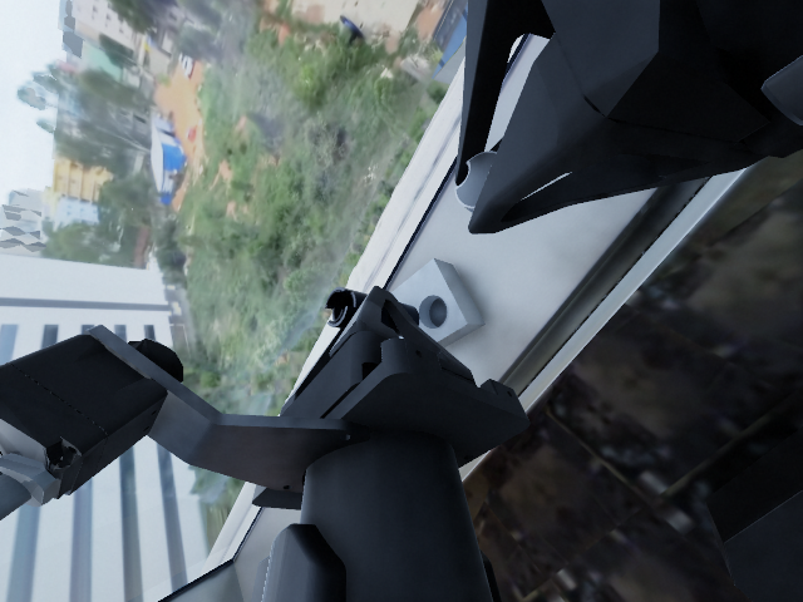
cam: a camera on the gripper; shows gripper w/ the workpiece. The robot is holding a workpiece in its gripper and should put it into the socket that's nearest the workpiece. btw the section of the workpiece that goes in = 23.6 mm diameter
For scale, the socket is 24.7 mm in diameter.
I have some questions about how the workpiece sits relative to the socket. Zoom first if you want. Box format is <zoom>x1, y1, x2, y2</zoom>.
<zoom>290, 250, 470, 430</zoom>
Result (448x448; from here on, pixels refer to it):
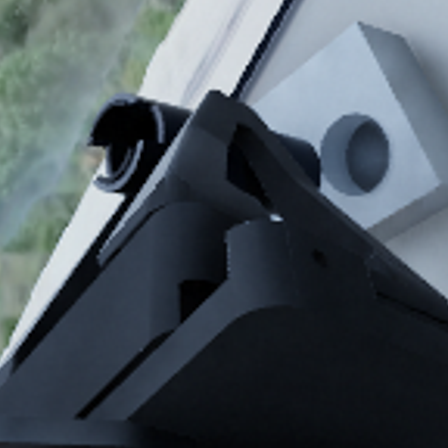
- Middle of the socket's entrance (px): (353,154)
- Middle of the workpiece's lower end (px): (292,178)
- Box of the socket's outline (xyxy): [319, 113, 390, 196]
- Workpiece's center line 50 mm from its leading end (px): (151,149)
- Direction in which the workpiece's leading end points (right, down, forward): [0.70, 0.19, 0.69]
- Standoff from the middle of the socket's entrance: 13.9 mm
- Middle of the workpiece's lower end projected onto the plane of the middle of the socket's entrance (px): (320,178)

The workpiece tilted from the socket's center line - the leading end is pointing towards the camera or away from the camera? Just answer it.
Towards

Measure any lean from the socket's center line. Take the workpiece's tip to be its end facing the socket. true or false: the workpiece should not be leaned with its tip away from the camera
false

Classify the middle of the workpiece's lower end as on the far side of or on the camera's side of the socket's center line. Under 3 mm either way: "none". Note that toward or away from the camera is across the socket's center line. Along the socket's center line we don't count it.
Far side

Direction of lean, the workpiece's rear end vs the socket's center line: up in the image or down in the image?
Up

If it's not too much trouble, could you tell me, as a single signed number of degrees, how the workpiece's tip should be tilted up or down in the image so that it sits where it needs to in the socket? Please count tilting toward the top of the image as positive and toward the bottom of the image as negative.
+7.0°
